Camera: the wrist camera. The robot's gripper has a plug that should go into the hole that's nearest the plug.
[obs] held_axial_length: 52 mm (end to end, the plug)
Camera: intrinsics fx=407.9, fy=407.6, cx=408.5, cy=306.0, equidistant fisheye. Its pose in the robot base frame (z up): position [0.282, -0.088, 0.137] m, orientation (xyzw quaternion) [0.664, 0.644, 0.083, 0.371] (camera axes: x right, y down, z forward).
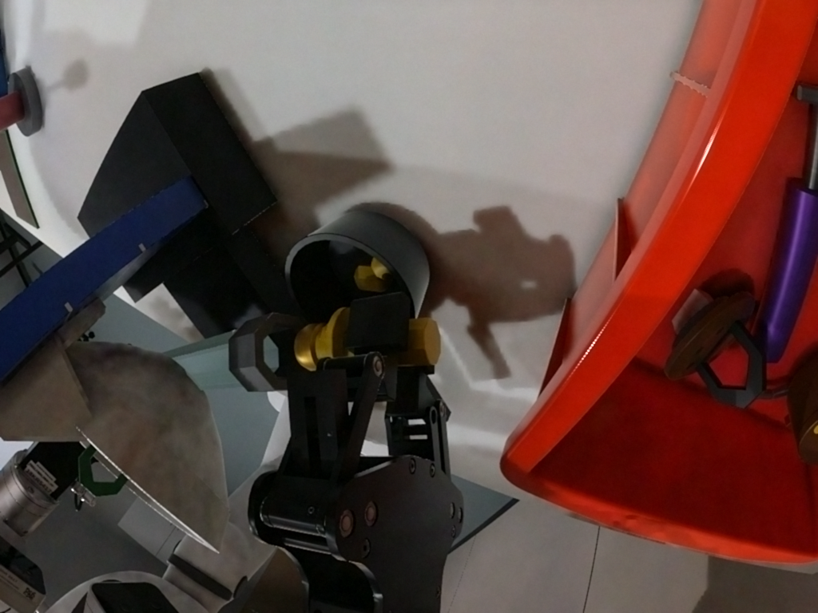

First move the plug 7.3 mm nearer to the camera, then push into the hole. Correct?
Not yet. Swing the plug's back end 6° toward the top of the picture and 12° nearer to the camera, pivoting on its leading end. Then make that move, and guide it straight in.

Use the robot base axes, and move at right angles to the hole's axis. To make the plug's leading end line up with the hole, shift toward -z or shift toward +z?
+z

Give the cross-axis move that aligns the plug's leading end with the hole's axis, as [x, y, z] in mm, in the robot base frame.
[-3.8, -1.5, 6.1]

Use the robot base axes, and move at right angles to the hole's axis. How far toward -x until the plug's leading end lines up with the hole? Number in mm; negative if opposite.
+3.8

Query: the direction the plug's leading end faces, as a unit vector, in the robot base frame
[0.16, -0.98, 0.10]

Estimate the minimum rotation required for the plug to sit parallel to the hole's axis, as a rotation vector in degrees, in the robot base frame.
[6, 2, 12]

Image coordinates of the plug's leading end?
(305, 347)

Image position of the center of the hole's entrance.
(286, 351)

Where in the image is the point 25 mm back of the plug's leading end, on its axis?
(361, 345)

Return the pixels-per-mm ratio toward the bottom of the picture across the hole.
2.6

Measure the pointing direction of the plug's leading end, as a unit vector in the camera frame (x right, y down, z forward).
[-0.91, 0.09, 0.40]

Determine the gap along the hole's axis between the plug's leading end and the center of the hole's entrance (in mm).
3.1

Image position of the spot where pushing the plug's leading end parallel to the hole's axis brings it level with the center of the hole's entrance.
(301, 348)

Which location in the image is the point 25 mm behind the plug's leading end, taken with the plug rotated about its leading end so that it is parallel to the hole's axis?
(351, 339)
